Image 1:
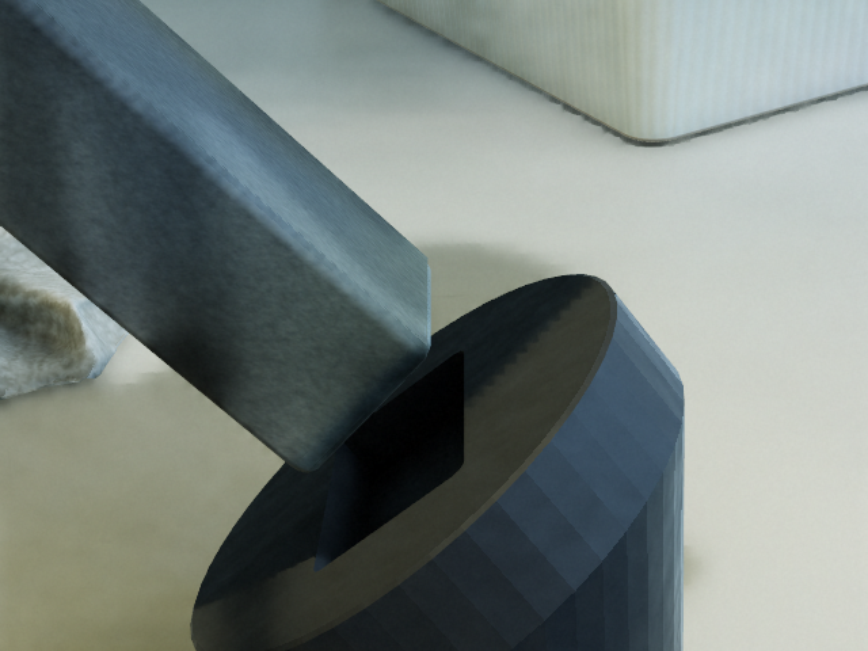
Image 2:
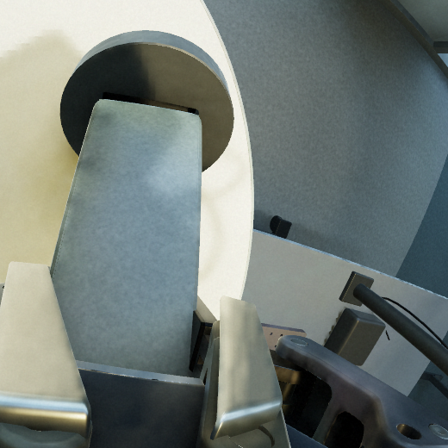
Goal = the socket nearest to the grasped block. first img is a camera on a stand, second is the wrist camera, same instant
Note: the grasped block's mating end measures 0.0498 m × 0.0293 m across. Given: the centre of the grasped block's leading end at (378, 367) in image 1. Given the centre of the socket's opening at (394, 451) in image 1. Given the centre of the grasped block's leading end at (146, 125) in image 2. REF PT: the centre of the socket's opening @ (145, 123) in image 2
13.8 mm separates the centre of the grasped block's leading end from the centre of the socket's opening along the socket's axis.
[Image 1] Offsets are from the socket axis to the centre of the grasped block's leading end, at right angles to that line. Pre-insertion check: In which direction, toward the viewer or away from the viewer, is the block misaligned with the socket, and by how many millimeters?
Toward the viewer, 2 mm
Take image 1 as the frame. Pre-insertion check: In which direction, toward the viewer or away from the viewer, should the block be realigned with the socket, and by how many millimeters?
Away from the viewer, 2 mm
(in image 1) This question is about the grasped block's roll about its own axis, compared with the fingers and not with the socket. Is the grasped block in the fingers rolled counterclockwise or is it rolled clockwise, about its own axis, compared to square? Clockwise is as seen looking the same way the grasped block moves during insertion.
counterclockwise
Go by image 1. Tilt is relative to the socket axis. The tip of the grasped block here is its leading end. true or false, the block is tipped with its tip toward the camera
true
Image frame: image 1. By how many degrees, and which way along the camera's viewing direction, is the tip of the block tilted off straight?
3° toward the camera
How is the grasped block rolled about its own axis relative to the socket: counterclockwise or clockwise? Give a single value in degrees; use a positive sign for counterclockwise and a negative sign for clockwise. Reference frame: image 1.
1
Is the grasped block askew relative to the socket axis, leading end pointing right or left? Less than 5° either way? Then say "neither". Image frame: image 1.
right
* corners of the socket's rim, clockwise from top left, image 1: (338, 439), (464, 347), (464, 468), (311, 575)
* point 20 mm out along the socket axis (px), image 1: (319, 367)
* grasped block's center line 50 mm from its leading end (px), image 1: (149, 170)
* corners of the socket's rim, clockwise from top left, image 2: (100, 91), (200, 110), (185, 154), (96, 138)
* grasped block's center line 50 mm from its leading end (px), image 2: (134, 207)
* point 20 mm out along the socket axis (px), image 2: (143, 145)
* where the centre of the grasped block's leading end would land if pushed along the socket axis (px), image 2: (148, 111)
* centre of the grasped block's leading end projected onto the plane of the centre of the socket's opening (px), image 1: (429, 426)
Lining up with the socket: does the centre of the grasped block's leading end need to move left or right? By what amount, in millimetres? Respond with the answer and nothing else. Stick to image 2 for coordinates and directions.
0 mm
